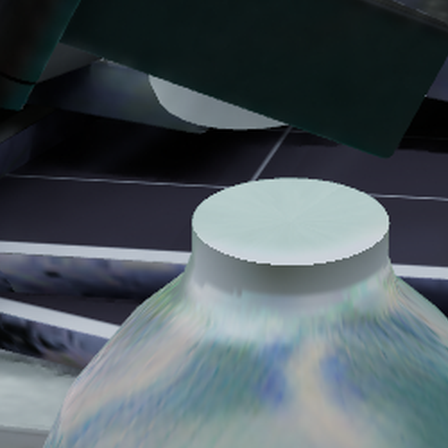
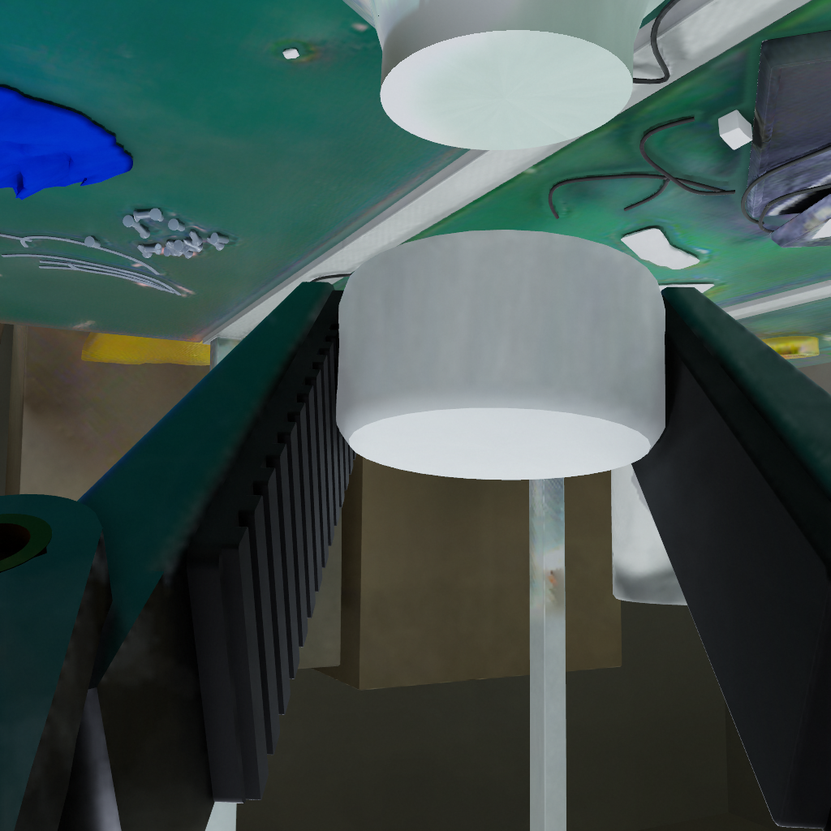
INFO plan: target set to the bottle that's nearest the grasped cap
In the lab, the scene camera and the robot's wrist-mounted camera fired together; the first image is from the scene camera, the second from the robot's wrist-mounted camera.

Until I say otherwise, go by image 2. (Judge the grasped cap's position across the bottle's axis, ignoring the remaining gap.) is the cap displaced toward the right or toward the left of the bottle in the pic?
toward the left

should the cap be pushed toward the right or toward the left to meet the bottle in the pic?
toward the right

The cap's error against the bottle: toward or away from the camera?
Toward

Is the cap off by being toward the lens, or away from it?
Toward the lens, 3.7 mm.

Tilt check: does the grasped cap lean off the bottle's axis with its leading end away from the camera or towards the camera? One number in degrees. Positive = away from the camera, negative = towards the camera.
9

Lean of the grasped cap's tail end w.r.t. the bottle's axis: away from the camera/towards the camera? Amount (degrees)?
9° towards

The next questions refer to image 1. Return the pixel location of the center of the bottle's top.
(290, 220)

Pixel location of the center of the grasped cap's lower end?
(270, 70)

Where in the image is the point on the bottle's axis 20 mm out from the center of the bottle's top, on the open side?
(291, 101)

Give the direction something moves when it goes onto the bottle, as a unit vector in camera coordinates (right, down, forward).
[0.02, 0.88, 0.47]

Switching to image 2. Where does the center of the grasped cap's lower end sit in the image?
(499, 303)

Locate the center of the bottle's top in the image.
(504, 98)

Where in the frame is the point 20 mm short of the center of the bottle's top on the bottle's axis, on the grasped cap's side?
(505, 260)

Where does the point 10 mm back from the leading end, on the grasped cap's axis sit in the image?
(498, 387)

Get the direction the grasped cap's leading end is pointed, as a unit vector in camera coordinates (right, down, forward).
[0.04, -0.96, 0.27]

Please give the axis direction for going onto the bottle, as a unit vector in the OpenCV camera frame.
[0.01, -0.99, 0.11]

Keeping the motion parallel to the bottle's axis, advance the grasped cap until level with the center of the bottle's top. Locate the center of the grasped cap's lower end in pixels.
(498, 83)

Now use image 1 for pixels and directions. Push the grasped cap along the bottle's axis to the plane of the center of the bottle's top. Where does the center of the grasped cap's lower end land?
(269, 226)

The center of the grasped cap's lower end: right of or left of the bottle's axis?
left

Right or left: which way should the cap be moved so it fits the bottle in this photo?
right
